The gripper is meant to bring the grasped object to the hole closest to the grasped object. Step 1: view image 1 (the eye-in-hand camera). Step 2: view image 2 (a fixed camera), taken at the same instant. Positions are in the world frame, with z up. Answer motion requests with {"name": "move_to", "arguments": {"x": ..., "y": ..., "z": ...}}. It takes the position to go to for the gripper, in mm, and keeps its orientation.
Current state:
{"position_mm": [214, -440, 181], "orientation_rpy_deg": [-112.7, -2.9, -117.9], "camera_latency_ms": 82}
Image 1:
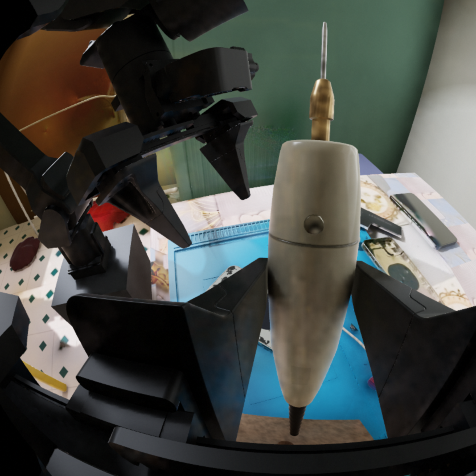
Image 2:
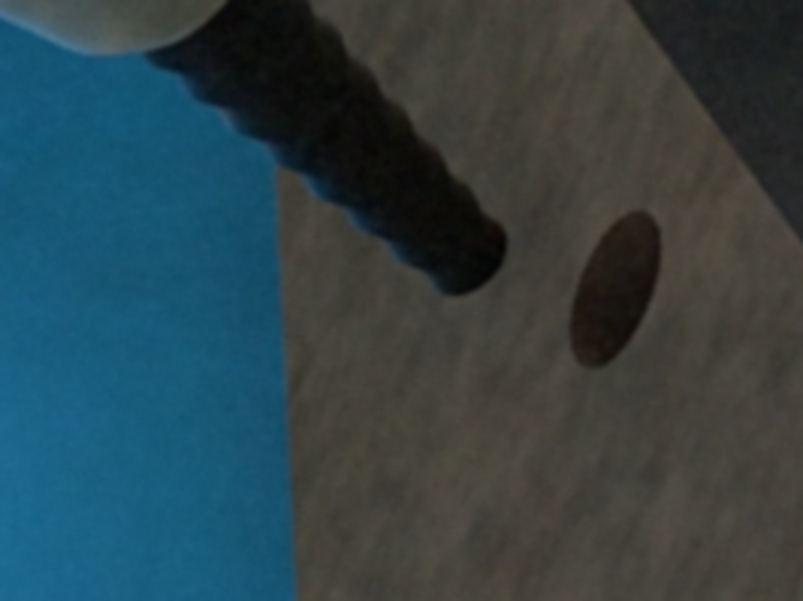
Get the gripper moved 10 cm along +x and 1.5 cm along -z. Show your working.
Now at [214, -440, 181]
Move by [100, 0, -15]
x: 214 + 100 = 314
y: -440 + 0 = -440
z: 181 - 15 = 166
Answer: {"name": "move_to", "arguments": {"x": 314, "y": -440, "z": 166}}
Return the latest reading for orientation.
[-112.7, -2.9, -117.9]
